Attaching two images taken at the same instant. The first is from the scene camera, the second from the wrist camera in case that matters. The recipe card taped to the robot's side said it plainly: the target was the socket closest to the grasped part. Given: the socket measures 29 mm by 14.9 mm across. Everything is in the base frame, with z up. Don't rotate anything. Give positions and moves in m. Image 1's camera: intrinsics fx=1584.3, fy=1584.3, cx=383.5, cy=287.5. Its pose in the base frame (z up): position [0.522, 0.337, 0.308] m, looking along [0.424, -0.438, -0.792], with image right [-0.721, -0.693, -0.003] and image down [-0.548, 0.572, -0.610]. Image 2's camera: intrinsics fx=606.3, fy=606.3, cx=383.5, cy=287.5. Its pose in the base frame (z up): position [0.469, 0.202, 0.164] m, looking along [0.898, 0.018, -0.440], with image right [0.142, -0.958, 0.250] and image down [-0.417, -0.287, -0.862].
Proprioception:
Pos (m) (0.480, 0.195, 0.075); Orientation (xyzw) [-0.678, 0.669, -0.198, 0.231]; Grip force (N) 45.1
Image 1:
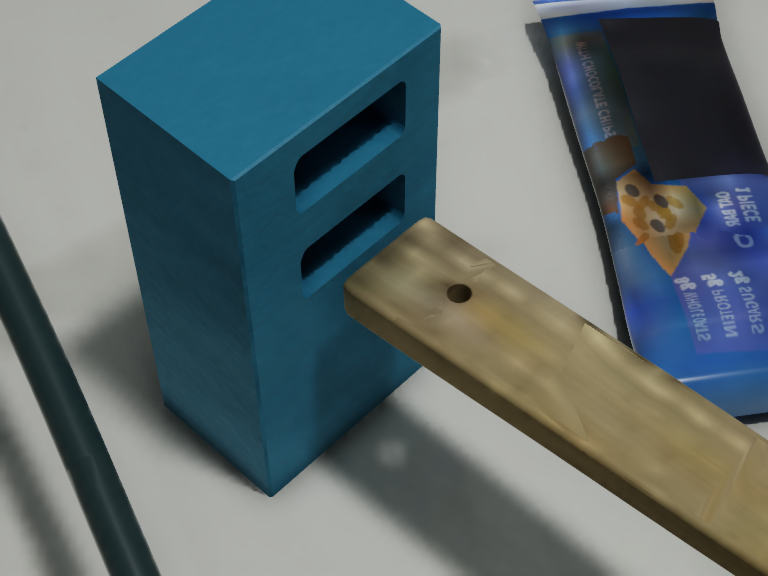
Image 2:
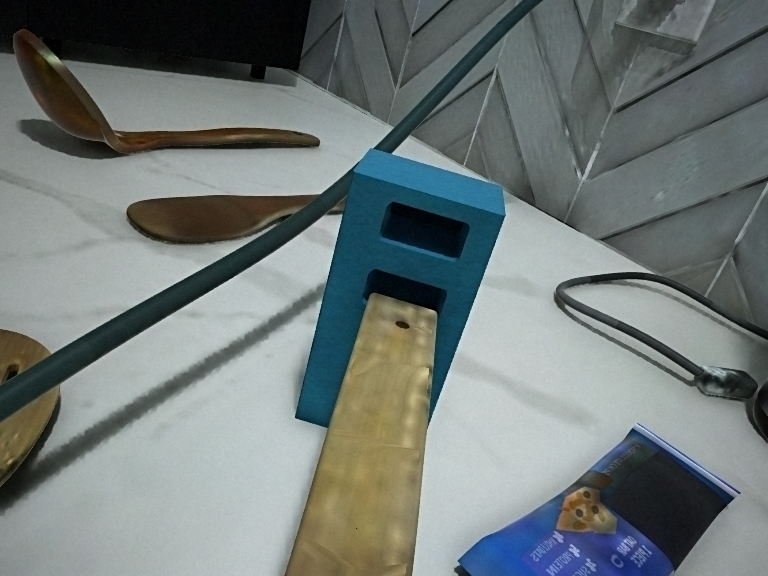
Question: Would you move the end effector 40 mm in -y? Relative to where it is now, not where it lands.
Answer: (0.000, -0.040, 0.000)

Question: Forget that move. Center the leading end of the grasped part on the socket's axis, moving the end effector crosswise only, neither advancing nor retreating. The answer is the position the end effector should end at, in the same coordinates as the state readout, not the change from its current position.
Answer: (0.480, 0.195, 0.077)
